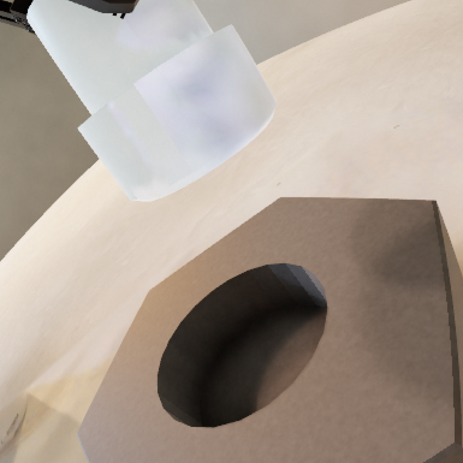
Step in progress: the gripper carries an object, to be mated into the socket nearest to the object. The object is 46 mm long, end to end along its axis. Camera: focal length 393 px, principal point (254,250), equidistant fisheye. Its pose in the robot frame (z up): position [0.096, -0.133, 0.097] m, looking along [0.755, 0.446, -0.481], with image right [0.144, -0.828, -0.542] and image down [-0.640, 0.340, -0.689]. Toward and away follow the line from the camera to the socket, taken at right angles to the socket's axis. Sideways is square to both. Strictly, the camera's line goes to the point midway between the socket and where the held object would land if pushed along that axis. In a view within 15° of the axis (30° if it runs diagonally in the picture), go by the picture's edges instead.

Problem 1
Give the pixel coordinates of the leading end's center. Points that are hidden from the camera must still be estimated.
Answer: (204,152)
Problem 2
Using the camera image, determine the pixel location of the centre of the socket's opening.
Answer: (233,337)
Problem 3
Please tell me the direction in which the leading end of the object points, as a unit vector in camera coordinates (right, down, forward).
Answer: [0.51, 0.73, 0.47]
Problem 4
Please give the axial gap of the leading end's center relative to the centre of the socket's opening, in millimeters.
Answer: 30
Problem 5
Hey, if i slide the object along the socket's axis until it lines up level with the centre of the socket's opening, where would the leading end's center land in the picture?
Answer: (275,247)
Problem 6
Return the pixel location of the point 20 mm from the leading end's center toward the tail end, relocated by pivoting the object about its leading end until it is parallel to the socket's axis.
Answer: (147,79)
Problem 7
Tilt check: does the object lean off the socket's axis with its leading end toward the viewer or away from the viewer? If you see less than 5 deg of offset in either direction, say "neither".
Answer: neither
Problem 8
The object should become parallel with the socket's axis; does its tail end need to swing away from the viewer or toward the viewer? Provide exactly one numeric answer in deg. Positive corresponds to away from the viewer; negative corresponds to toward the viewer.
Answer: -1
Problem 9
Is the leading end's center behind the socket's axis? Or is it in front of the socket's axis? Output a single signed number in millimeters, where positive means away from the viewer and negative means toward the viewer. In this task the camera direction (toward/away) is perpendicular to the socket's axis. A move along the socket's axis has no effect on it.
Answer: +17
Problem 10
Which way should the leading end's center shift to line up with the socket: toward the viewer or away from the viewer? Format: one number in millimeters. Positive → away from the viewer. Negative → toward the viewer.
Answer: -17
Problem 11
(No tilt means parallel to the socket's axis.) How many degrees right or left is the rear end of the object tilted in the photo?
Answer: 3° right.
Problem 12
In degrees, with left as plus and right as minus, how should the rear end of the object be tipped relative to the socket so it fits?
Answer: +3°
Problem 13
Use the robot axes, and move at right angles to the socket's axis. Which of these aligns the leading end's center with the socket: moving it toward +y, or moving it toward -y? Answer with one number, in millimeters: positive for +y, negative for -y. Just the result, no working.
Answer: +7
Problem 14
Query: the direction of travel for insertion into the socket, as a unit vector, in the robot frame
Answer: [0.00, 0.00, -1.00]
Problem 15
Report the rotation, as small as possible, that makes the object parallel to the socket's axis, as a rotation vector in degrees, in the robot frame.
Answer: [-2, -2, 0]
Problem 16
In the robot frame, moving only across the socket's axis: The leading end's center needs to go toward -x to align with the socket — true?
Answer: yes
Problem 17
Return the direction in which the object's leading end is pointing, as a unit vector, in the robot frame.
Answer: [-0.04, 0.04, -1.00]
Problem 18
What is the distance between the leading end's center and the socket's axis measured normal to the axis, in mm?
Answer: 27
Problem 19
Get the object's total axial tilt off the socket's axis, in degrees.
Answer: 3
